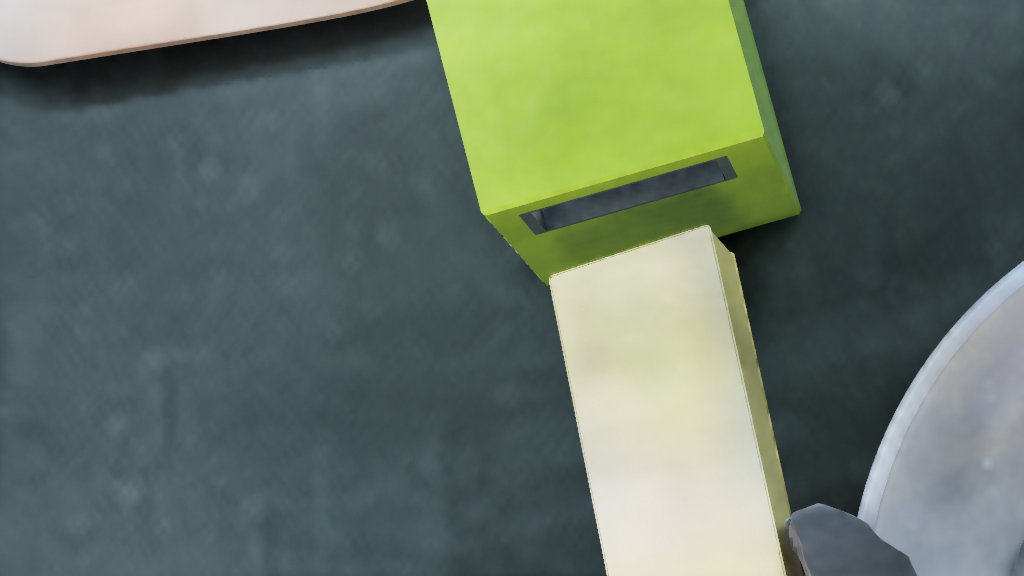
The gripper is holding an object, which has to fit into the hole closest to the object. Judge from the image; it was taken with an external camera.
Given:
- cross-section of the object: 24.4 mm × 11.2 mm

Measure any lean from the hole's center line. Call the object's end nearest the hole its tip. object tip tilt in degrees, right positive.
3
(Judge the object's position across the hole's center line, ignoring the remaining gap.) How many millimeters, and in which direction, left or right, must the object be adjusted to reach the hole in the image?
0.9 mm, right
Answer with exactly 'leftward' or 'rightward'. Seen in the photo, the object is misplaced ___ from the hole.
leftward
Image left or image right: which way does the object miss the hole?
Image left
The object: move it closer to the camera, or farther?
Farther
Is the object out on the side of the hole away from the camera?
No
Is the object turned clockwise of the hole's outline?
No.
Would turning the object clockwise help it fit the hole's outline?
Yes.
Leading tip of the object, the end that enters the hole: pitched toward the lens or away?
Away
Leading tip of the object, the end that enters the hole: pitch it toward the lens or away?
Toward the lens
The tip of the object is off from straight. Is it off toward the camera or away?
away
